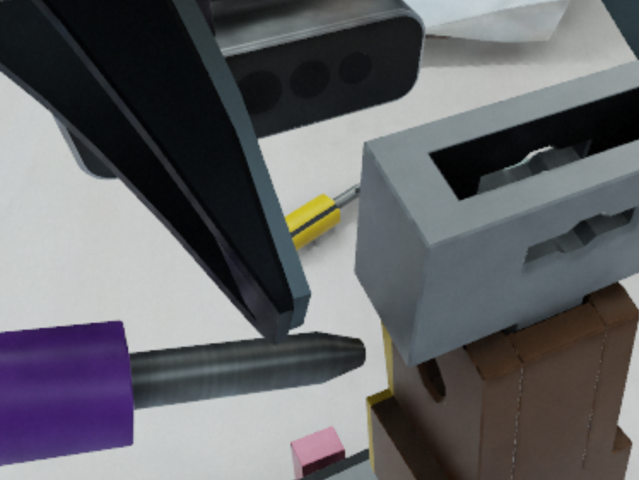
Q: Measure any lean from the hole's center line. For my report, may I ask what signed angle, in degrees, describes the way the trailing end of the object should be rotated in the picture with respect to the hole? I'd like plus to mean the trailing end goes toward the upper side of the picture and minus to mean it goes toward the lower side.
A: -14°

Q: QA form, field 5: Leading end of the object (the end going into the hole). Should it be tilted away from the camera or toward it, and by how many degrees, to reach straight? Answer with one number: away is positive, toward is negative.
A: -4°

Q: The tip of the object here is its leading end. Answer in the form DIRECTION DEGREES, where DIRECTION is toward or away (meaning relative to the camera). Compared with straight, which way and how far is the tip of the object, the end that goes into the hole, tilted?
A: away 4

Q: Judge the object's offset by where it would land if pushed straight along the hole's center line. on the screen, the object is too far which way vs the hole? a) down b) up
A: b

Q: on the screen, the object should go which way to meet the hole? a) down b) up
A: a
